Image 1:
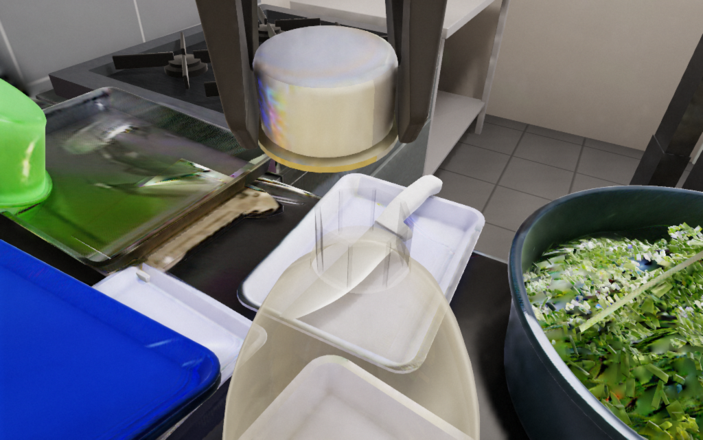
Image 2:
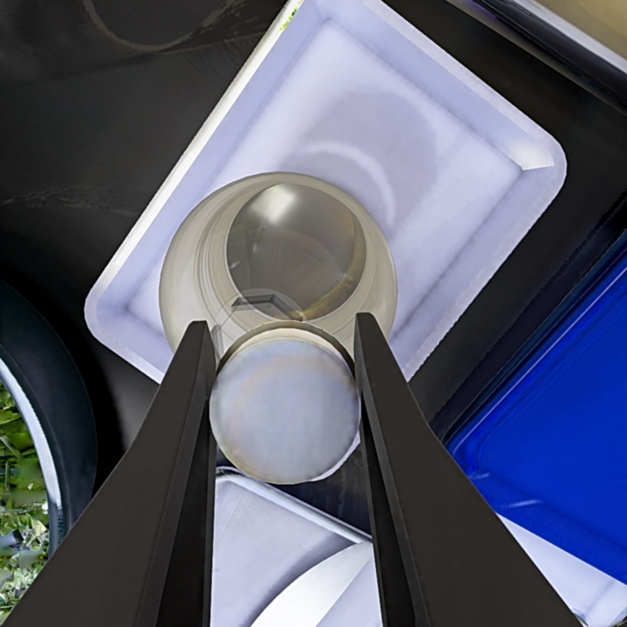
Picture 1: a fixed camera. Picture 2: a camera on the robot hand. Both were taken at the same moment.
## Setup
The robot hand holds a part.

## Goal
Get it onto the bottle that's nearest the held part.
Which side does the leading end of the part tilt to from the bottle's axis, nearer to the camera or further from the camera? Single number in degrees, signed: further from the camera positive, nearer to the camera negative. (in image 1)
6
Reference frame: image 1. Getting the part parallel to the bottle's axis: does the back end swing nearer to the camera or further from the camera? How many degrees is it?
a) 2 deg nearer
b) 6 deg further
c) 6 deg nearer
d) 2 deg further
b
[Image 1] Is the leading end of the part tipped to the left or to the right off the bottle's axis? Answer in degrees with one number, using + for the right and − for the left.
1
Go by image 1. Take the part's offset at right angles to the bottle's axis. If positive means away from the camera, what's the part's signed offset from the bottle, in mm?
+4 mm
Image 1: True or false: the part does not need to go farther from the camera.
True
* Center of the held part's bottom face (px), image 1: (327, 128)
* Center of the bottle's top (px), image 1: (363, 214)
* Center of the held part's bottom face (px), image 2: (287, 393)
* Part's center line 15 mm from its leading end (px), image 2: (285, 408)
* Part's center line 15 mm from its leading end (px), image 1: (325, 66)
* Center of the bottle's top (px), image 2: (255, 350)
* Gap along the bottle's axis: 21 mm
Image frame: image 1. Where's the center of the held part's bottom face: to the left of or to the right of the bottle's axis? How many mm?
Left, 9 mm
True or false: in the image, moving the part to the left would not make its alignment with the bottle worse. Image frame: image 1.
False
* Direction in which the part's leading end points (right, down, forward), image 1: [-0.01, 0.72, 0.70]
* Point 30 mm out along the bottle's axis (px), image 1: (370, 101)
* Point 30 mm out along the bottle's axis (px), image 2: (241, 385)
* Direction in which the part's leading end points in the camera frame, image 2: [-0.02, -0.07, 1.00]
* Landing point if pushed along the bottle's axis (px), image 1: (327, 203)
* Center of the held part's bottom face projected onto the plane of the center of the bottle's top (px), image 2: (291, 368)
